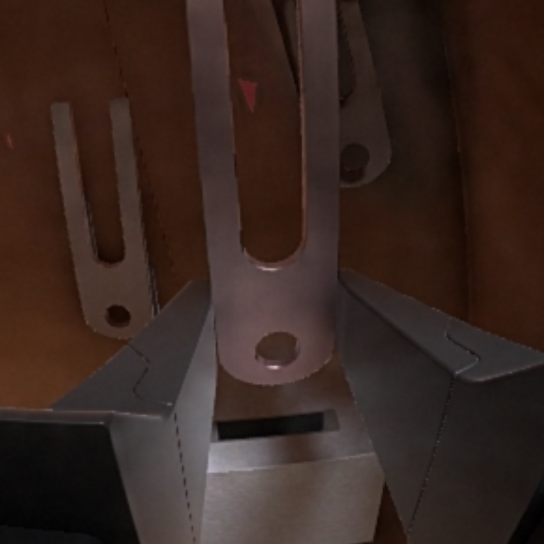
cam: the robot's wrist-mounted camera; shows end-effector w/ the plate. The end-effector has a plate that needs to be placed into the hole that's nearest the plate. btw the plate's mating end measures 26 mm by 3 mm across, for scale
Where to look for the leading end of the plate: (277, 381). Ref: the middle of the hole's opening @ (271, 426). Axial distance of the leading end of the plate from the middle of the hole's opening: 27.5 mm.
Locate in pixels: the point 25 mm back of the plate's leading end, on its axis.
(274, 286)
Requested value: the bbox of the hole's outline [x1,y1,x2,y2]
[215, 411, 328, 440]
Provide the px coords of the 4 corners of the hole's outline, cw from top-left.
(215, 422), (323, 411), (328, 429), (215, 440)
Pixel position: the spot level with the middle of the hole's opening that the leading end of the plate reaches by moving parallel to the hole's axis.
(279, 461)
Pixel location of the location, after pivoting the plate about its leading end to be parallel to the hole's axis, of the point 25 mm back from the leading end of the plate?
(273, 285)
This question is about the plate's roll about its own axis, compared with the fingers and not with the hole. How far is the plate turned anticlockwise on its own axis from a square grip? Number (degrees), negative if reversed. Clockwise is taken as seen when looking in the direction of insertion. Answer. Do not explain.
0
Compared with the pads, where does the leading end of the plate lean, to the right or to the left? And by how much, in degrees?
right, 1°
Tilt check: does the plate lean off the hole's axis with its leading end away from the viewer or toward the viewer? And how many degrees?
away, 1°
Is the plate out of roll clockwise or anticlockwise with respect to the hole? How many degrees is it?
anticlockwise, 1°
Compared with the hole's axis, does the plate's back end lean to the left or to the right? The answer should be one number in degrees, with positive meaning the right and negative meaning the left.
1
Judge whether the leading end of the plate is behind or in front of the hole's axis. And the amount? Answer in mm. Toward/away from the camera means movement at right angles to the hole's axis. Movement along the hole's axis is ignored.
in front, 13 mm
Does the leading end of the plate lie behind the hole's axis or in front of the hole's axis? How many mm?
in front, 13 mm
